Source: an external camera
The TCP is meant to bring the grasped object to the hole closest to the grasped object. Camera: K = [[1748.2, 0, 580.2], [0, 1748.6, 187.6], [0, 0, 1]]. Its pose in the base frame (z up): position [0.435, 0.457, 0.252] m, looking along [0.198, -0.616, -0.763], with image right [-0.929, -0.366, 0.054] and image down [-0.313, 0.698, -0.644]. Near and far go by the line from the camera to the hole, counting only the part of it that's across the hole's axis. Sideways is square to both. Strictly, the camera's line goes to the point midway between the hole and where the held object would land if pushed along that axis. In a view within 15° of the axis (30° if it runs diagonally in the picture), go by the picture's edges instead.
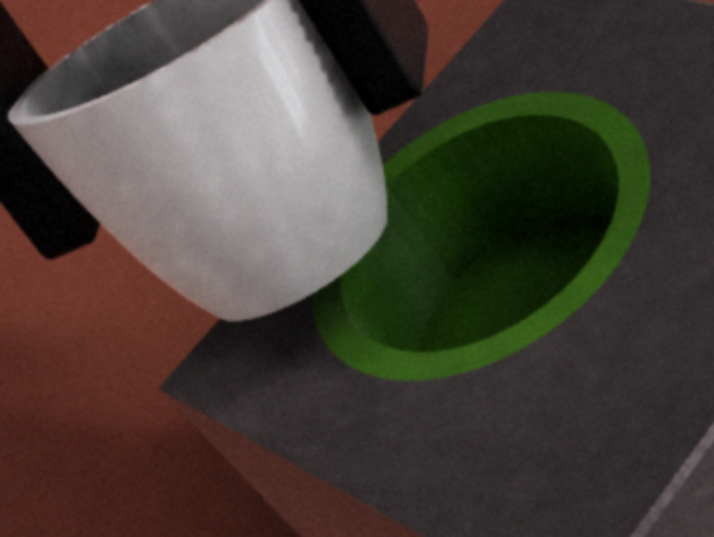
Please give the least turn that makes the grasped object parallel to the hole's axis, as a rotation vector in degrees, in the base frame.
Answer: [-13, -9, 8]
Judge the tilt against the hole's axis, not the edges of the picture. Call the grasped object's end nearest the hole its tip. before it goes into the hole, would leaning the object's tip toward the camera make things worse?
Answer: yes
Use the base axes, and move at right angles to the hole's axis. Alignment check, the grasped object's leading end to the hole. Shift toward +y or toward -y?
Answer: -y
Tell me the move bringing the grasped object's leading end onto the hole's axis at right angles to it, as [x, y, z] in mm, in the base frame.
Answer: [-16.9, -11.8, 9.9]
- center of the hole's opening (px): (476, 227)
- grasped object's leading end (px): (299, 260)
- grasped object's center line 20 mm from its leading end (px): (224, 136)
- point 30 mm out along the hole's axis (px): (368, 71)
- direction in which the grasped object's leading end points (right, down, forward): [0.43, 0.82, 0.37]
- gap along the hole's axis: 7.5 mm
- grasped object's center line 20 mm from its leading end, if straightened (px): (219, 160)
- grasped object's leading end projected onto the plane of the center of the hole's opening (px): (328, 295)
